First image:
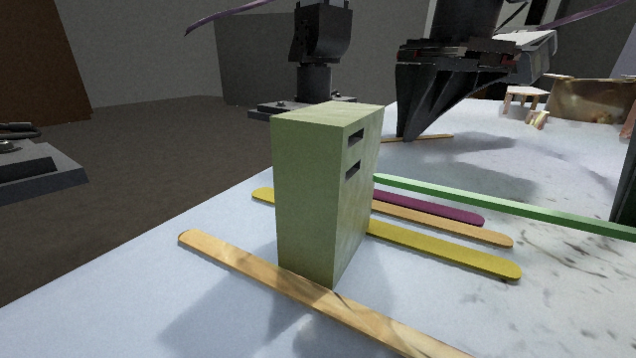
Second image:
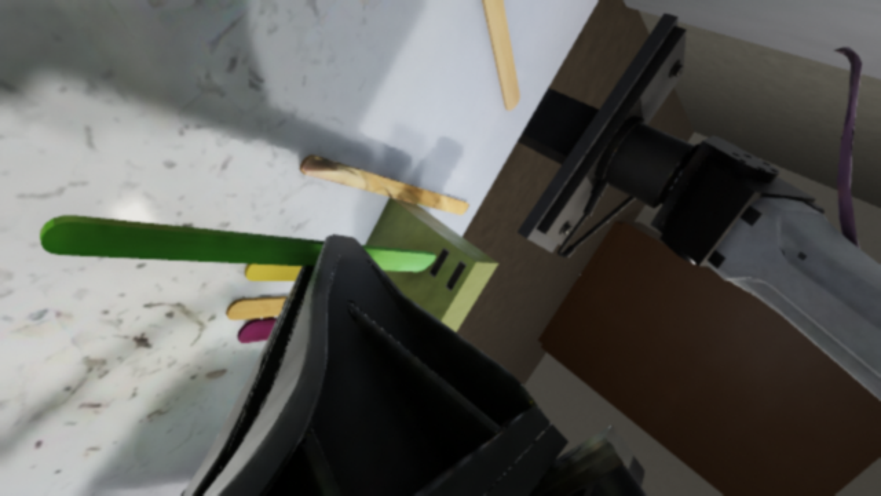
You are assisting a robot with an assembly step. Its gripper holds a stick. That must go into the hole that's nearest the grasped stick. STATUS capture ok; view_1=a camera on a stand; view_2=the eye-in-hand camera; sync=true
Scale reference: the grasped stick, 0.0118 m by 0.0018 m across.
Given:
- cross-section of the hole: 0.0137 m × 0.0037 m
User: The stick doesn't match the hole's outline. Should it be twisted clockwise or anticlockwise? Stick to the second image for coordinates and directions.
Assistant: anticlockwise
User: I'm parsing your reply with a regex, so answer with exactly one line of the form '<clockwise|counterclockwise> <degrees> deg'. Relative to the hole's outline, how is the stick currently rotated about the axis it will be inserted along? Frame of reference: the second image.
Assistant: clockwise 16 deg
